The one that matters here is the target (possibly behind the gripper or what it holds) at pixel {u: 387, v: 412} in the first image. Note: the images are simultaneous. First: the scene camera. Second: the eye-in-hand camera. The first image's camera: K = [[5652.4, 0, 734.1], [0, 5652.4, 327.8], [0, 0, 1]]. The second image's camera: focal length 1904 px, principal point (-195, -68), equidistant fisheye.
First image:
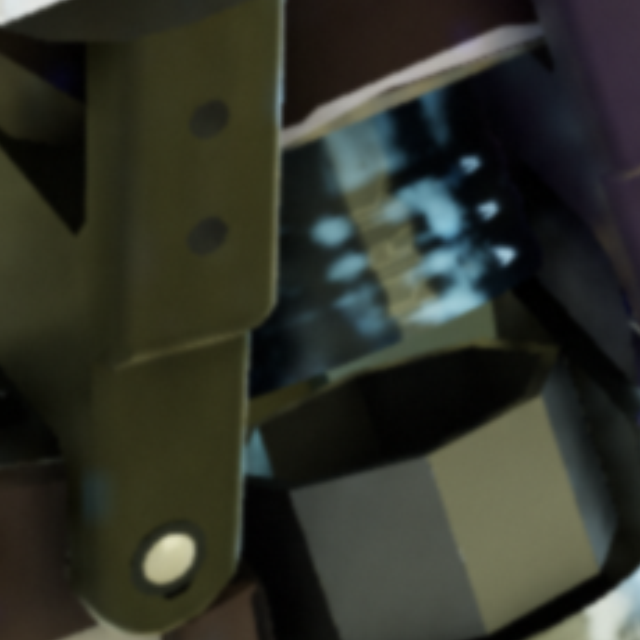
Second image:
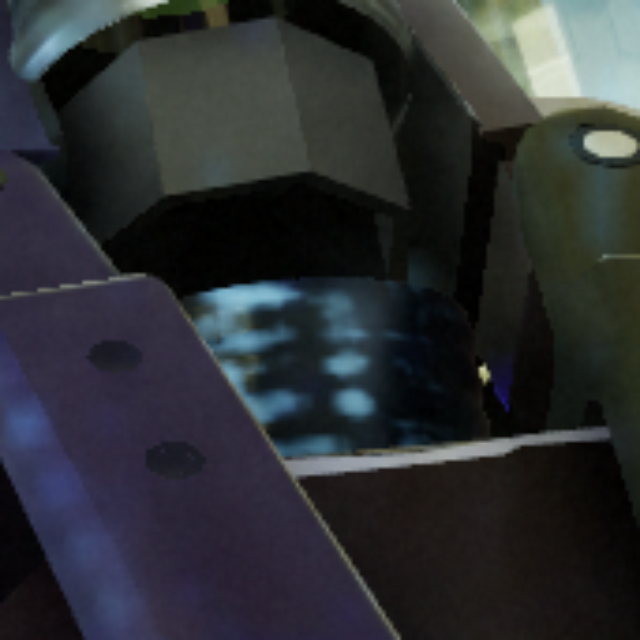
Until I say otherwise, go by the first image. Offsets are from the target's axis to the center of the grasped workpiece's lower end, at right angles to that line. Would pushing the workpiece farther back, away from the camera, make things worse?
Yes
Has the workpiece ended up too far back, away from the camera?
Yes
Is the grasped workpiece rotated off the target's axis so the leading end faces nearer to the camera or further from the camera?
nearer
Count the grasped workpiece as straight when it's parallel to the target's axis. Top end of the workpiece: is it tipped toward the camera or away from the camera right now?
away
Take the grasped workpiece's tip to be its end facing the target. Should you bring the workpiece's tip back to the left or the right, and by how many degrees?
The left, 3°
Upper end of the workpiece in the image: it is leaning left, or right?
left
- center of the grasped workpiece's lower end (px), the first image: (338, 342)
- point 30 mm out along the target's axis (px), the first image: (255, 28)
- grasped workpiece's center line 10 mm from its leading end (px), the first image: (288, 214)
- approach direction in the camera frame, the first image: [0.30, 0.91, 0.29]
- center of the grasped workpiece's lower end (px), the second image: (258, 360)
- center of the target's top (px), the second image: (245, 277)
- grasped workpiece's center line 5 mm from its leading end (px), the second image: (266, 424)
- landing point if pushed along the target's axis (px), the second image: (247, 300)
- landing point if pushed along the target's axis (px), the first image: (361, 409)
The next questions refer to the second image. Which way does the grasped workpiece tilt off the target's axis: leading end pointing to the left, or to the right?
right
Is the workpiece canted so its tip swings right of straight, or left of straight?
Right
